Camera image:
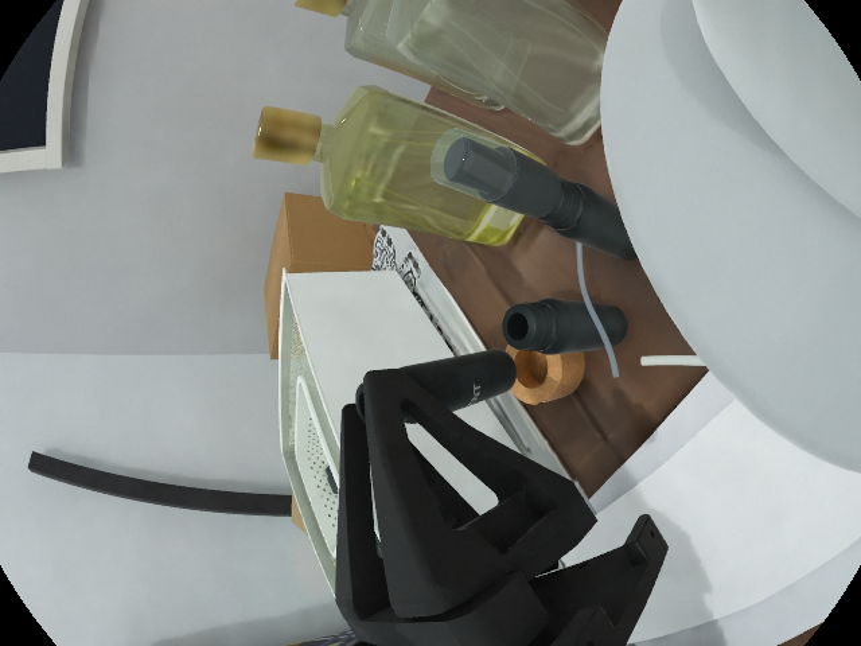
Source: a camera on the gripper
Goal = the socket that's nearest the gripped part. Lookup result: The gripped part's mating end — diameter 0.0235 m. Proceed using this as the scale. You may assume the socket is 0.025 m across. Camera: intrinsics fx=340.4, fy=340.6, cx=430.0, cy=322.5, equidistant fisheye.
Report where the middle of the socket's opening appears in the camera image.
(530, 366)

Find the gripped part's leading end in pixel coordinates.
(499, 370)

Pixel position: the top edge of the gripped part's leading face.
(495, 348)

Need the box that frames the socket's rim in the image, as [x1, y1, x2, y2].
[513, 344, 547, 388]

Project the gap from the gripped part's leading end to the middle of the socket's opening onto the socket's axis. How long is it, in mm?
23 mm

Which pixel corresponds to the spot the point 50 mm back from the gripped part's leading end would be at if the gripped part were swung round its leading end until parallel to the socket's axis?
(419, 379)

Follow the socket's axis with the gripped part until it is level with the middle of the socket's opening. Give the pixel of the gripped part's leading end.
(527, 366)

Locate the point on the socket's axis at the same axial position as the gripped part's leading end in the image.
(502, 370)

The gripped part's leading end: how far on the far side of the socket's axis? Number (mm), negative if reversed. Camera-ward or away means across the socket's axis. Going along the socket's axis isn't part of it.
2

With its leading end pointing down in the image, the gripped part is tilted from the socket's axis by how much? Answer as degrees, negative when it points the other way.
-5

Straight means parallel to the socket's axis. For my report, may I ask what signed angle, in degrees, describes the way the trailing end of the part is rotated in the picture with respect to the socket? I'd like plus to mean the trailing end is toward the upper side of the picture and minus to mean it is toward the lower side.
-5°

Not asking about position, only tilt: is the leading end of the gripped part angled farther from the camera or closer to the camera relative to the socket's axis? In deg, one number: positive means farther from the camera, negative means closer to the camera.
7

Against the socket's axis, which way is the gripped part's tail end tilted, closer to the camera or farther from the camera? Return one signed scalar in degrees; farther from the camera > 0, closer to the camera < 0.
-7

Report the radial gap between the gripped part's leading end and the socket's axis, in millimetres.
2 mm
